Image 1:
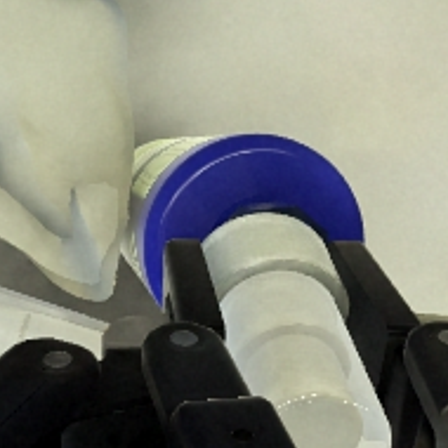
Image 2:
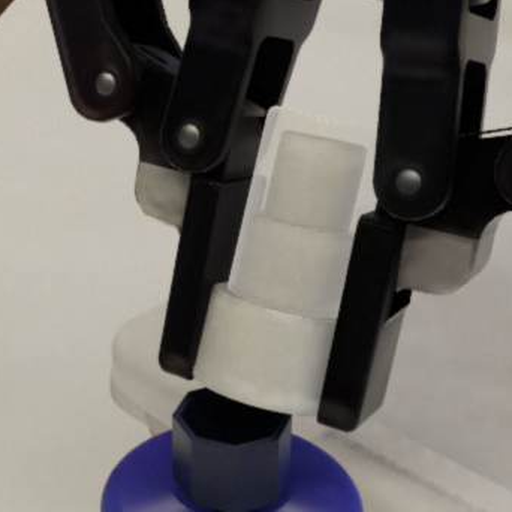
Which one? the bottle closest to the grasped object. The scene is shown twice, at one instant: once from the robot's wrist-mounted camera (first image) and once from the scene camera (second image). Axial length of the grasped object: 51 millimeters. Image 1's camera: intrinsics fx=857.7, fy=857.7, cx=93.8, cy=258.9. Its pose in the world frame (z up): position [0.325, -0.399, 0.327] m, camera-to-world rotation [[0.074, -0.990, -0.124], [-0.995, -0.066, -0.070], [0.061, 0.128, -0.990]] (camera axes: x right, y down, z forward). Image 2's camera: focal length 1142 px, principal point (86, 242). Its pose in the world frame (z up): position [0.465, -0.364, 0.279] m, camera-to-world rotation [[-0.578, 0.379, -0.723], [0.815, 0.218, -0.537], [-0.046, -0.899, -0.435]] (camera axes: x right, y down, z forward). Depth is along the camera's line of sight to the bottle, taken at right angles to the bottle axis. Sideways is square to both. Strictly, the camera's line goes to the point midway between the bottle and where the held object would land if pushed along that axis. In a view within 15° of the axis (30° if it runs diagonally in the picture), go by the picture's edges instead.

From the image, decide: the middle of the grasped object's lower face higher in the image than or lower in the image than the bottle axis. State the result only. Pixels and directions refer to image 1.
Lower
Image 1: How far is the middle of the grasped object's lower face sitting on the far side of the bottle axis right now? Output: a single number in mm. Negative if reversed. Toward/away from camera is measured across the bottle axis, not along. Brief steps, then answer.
Image 1: leading end at (259, 275), bottle at (280, 258)
Image 2: leading end at (266, 390), bottle at (231, 414)
Let g be the gap along the axis, d the offset away from image 1's camera, and s the offset downward in image 1
s ≈ 5.0 mm
In image 1 it looks -2.2 mm out along the axis: 0.3 g + 0.95 d - 0.05 s = -2.2
In image 2 it looks 4.6 mm out along the axis: 0.83 g + 0.44 d + 0.35 s = 4.6
Solving: g = 5.4 mm, d = -3.8 mm
Answer: -3.8
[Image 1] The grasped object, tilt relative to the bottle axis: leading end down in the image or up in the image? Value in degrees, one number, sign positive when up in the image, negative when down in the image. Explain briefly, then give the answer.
Leading end at (259, 275)
30 mm back along its center line: (289, 366)
If it were straight, that would be at (305, 303)
The difference has a component of 64.9 px down in the image
At about 6.08 px/mm, that's 64.9 / 6.08 = 10.7 mm
Its tail end leans asin(10.7 / 30) = 21° that way, so its leading end points up in the image
Answer: 21
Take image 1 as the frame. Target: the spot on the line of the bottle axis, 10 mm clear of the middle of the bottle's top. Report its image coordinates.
(294, 265)
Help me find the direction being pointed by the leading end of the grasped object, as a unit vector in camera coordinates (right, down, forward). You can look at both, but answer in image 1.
[0.00, -0.49, 0.87]
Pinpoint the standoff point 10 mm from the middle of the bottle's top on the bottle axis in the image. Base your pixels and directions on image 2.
(232, 368)
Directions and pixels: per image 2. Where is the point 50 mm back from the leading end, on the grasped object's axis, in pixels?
(328, 122)
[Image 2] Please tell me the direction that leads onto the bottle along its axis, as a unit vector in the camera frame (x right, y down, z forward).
[0.05, 0.90, 0.43]
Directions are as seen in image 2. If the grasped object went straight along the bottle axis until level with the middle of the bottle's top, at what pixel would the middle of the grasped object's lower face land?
(265, 415)
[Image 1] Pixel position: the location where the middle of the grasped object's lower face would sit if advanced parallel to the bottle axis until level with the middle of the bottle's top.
(252, 271)
